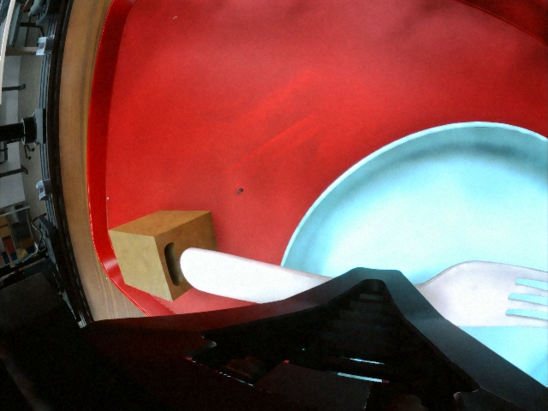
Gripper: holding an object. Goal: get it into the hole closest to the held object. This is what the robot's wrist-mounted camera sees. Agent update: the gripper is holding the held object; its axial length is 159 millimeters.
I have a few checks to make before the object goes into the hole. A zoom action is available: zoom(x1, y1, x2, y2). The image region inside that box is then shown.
zoom(90, 150, 320, 380)
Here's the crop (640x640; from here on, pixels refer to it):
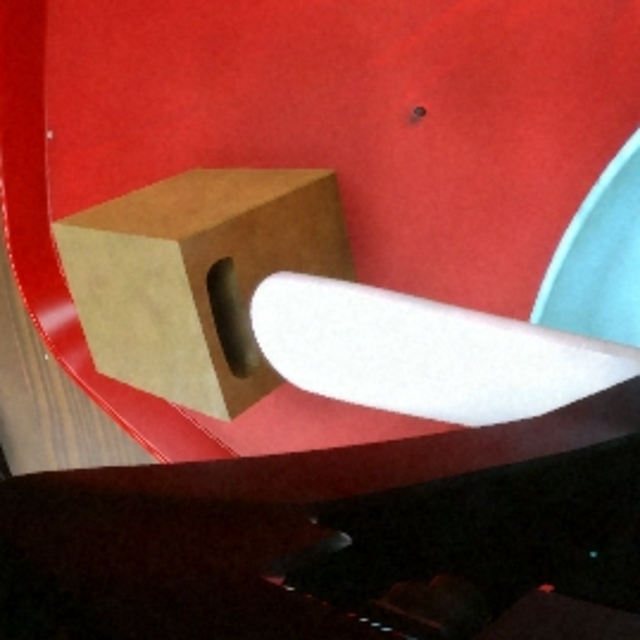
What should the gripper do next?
Shift the object 6.5 mm away from the viewer. Then push it straight in.
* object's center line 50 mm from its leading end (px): x=507, y=372
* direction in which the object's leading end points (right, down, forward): [-0.88, 0.00, 0.47]
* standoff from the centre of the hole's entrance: 14.4 mm
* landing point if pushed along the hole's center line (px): x=207, y=314
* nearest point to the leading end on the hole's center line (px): x=282, y=332
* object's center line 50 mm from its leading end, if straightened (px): x=510, y=370
